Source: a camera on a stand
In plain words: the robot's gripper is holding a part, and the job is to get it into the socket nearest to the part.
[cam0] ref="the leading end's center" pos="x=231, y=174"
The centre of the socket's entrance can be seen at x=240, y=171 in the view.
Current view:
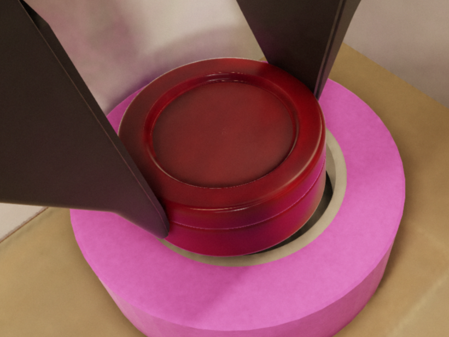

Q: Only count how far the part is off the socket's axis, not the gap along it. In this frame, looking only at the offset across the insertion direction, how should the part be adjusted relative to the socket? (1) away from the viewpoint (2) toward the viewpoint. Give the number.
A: 1
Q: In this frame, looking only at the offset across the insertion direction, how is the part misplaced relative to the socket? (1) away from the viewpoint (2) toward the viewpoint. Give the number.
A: 2
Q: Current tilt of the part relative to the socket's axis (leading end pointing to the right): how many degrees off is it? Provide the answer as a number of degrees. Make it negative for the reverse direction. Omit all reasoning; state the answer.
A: +1
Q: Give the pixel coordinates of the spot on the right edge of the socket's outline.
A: x=333, y=159
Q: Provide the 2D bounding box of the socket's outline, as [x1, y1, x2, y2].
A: [144, 102, 335, 255]
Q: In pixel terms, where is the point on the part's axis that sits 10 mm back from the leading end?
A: x=226, y=147
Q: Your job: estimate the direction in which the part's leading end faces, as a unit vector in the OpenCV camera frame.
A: [-0.02, 0.54, 0.84]
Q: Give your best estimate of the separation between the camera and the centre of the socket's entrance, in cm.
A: 13.2 cm
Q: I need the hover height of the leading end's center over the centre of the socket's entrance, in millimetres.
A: 2 mm
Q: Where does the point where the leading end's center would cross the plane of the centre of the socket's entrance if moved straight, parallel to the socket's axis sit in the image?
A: x=232, y=179
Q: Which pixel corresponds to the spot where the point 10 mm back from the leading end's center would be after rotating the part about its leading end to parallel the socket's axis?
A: x=227, y=147
